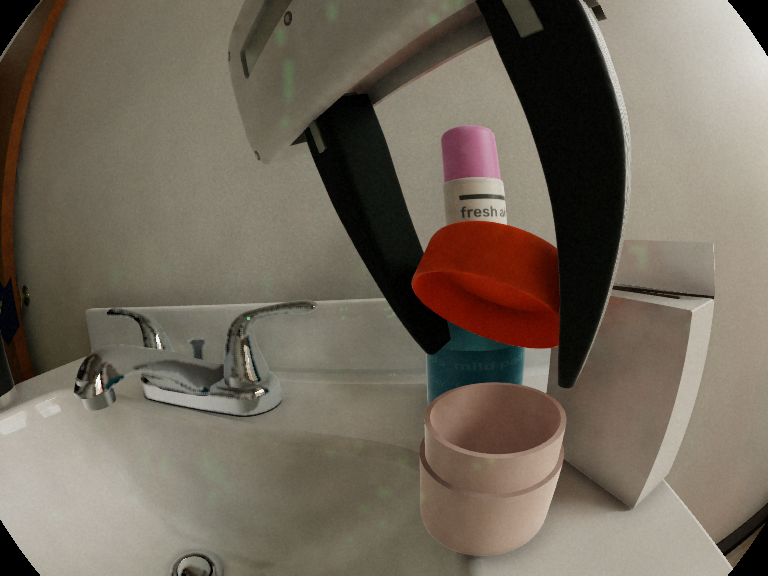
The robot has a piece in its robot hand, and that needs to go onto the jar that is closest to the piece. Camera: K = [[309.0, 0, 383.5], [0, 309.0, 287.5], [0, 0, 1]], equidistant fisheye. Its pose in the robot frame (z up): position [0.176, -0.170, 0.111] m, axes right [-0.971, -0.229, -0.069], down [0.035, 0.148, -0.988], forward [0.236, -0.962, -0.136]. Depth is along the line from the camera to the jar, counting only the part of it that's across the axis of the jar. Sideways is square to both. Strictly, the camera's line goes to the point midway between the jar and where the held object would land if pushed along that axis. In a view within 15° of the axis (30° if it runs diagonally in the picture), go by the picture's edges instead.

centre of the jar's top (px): (496, 413)
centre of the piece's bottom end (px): (488, 315)
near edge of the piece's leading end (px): (508, 284)
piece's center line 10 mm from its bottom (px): (497, 289)
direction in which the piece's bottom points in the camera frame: [-0.43, 0.86, -0.27]
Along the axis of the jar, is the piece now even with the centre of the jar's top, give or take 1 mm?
no
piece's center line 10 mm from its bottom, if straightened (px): (487, 285)
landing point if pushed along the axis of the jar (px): (485, 409)
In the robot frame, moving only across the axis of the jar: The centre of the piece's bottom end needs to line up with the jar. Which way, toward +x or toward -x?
-x
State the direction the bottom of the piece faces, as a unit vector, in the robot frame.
[0.38, 0.49, -0.79]
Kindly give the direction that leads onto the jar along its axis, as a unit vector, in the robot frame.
[0.00, 0.00, -1.00]
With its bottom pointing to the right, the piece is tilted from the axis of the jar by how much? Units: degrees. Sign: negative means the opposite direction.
-18.5
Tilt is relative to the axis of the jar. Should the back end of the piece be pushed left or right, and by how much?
Left, 18.5°
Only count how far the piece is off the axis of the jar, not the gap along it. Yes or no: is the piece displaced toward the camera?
No
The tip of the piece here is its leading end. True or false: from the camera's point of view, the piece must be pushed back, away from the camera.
False
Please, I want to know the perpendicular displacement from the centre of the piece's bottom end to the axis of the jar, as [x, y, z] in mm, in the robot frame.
[-3.7, 2.9, 0.0]
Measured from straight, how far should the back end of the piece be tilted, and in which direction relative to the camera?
34.0°, toward the camera
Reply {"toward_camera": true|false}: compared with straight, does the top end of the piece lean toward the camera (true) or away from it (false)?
{"toward_camera": false}
